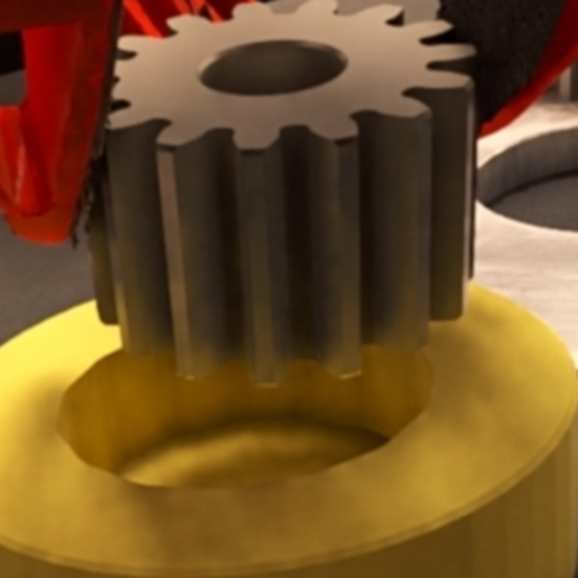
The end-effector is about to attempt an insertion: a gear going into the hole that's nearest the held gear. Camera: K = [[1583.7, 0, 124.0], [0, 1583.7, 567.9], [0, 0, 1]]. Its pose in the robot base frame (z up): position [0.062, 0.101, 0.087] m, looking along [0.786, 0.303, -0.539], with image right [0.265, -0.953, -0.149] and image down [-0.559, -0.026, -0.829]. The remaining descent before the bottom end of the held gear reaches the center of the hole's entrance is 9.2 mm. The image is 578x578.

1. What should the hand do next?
Swing the gear's rear end 2.7° to the left and 4.4° further from the camera, pivoting on its bottom. Move the gear 5.7 mm to the left and 5.6 mm nearer to the camera. Then slide it straight in.
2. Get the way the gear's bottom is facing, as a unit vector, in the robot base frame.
[0.06, 0.06, -1.00]
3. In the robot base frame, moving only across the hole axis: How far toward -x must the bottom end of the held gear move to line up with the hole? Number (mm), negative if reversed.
6.8
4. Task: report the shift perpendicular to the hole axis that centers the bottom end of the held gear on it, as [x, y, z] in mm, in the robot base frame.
[-6.8, 4.2, 0.0]
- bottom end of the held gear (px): (282, 290)
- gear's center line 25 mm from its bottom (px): (271, 74)
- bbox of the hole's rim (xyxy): [57, 309, 434, 487]
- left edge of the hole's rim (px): (55, 413)
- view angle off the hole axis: 63.1°
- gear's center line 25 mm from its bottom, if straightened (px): (259, 69)
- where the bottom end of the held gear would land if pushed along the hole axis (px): (290, 363)
